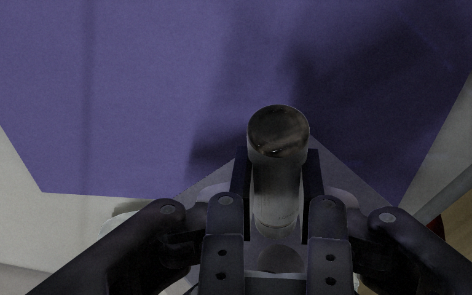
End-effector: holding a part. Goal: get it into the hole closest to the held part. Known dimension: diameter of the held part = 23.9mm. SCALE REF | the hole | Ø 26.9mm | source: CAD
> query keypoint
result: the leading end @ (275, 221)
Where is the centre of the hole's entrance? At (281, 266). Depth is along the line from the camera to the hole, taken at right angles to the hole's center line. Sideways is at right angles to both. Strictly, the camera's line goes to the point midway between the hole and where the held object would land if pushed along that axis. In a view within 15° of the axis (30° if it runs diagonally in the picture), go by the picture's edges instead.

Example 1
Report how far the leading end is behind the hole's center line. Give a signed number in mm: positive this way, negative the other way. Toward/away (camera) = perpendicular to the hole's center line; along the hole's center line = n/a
4.6
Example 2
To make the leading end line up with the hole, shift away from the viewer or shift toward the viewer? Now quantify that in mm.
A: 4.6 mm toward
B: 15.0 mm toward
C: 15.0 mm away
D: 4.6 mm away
A
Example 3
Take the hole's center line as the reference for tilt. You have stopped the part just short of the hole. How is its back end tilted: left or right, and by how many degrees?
Left, 10°
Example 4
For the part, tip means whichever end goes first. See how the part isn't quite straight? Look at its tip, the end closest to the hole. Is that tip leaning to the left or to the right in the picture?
Right
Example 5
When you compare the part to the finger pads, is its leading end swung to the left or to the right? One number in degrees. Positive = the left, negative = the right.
0
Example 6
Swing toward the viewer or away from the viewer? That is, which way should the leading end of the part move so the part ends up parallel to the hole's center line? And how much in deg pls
8° toward
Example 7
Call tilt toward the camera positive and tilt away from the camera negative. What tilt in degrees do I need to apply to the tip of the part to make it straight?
+8°
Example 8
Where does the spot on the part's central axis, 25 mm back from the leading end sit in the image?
(276, 196)
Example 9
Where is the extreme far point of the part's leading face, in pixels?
(283, 204)
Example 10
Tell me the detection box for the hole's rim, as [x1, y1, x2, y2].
[256, 244, 304, 290]
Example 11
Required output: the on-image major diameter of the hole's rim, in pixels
50
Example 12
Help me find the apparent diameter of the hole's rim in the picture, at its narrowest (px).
44
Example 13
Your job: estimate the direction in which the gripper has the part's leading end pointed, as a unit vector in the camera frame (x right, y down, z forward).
[0.06, 0.59, 0.81]
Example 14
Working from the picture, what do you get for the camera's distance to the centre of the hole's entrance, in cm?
26.5 cm
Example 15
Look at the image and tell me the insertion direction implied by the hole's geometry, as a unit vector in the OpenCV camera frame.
[-0.15, 0.61, 0.78]
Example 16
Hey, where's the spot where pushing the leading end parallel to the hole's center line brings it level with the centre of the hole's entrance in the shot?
(263, 248)
